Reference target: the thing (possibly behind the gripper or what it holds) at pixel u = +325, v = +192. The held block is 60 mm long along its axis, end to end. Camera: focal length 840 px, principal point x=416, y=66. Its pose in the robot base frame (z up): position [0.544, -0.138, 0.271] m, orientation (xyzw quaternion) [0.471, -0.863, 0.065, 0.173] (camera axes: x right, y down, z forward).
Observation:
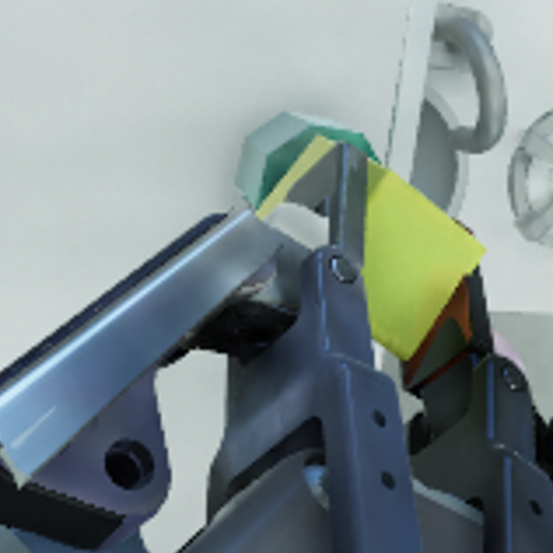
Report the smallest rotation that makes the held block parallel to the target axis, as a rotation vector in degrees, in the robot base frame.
[0, 0, 0]

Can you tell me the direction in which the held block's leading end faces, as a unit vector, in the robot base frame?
[0.00, 0.00, -1.00]

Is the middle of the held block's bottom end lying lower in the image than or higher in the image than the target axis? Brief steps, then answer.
Leading end at x=324, y=208, target at x=325, y=192
Gap along the axis ≈ 9.3 mm
Pushed straight on, it lands at x=315, y=201
Its miss has a component of 9.1 px toward the bottom of the picture
Scale that way ≈ 3.47 px/mm
Offset = 9.1 / 3.47 = 2.6 mm
Answer: Lower

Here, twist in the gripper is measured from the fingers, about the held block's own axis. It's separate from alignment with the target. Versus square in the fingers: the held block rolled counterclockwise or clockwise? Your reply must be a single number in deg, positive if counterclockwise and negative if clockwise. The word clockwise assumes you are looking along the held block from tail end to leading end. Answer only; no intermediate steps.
-5

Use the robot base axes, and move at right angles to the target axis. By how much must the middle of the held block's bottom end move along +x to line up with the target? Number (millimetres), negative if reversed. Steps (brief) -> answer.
Move right ≈ 2.7 mm, along [-0.53, -0.85, 0.00]
Move toward the bottom of the picture ≈ -2.6 mm, along [-0.85, 0.53, 0.00]
x: 2.7 × -0.53 + -2.6 × -0.85 = 0.8 mm
Answer: 0.8

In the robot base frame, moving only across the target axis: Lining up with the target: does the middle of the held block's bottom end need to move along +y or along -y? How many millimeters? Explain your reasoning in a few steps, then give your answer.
Move right ≈ 2.7 mm, along [-0.53, -0.85, 0.00]
Move toward the bottom of the picture ≈ -2.6 mm, along [-0.85, 0.53, 0.00]
y: 2.7 × -0.85 + -2.6 × 0.53 = -3.7 mm
Answer: -y, 3.7 mm

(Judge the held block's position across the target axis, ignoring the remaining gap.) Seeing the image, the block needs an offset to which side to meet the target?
The right

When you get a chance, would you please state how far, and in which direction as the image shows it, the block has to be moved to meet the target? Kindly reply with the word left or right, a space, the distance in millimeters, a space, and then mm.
right 2.7 mm

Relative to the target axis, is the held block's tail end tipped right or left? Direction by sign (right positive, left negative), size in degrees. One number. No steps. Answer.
0

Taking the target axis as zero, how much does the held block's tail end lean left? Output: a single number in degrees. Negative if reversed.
0
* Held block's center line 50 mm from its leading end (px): x=383, y=255
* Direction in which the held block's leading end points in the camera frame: [-0.36, -0.05, 0.93]
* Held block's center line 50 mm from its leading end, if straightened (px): x=382, y=256
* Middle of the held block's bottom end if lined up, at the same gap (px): x=333, y=198
